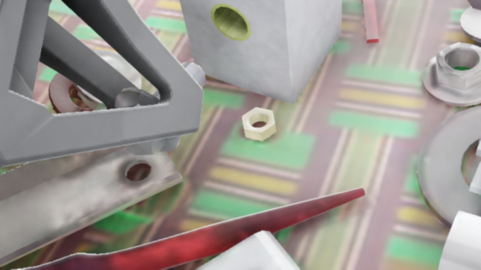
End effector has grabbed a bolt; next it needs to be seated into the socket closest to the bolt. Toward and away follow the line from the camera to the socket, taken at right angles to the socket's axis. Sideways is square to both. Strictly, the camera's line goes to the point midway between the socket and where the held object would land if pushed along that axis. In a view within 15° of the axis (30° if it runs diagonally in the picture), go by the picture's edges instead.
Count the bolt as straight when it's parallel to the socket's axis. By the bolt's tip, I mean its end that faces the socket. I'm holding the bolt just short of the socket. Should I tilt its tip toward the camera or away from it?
Toward the camera.
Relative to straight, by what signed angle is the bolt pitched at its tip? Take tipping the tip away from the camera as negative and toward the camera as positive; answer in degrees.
-6°
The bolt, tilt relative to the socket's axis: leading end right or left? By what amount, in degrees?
Right, 4 degrees
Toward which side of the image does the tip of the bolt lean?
Right
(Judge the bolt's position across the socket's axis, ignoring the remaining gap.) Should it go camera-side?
Yes.
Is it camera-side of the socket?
No.
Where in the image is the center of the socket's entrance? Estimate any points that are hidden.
[230, 22]
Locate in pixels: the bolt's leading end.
[195, 72]
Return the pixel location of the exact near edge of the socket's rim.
[238, 13]
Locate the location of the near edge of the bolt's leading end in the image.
[201, 65]
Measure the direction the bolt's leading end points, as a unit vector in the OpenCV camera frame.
[0.51, -0.63, 0.59]
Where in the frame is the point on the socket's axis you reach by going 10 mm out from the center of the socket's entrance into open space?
[215, 40]
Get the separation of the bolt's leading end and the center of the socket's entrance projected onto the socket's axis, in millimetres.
21.2 mm
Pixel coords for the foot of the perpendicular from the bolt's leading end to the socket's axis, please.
[198, 61]
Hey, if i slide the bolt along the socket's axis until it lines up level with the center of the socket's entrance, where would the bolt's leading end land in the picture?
[227, 33]
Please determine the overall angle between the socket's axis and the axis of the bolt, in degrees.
7 degrees
